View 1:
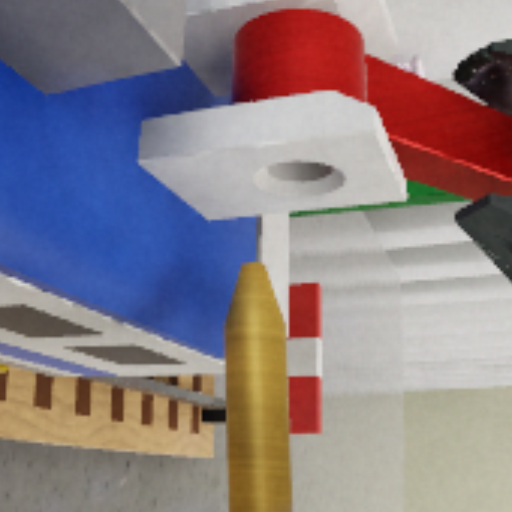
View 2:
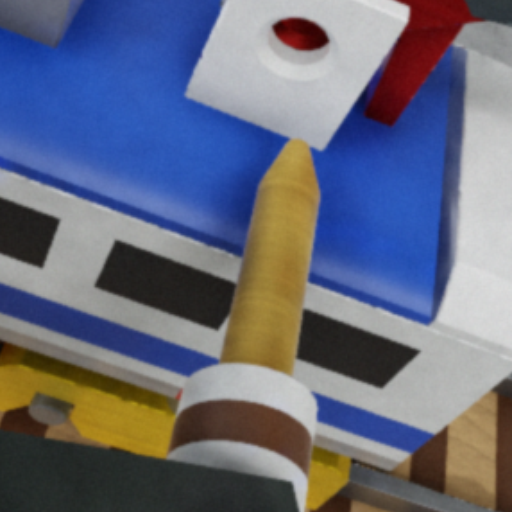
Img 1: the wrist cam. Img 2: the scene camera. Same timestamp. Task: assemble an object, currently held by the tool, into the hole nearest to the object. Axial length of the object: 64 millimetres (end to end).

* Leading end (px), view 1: (253, 265)
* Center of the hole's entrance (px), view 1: (300, 178)
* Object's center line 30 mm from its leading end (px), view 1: (260, 498)
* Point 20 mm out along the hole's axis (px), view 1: (296, 336)
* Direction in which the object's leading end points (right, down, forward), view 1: [-0.04, -0.97, 0.25]
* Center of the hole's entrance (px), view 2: (297, 47)
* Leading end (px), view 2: (297, 147)
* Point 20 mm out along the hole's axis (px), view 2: (265, 162)
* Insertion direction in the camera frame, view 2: [0.15, -0.66, 0.73]
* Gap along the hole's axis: 9 mm
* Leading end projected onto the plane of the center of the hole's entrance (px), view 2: (310, 96)
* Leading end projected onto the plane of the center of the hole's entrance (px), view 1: (256, 197)
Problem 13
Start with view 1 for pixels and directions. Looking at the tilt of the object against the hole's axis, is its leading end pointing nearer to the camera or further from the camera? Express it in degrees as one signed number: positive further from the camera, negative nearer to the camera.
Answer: 0
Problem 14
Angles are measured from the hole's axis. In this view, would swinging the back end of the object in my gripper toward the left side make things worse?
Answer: No
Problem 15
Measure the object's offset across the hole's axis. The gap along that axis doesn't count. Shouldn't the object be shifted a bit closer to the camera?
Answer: Yes
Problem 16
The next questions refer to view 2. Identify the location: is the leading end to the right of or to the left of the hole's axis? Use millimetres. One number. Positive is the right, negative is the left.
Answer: +3
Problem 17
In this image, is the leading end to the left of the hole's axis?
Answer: No
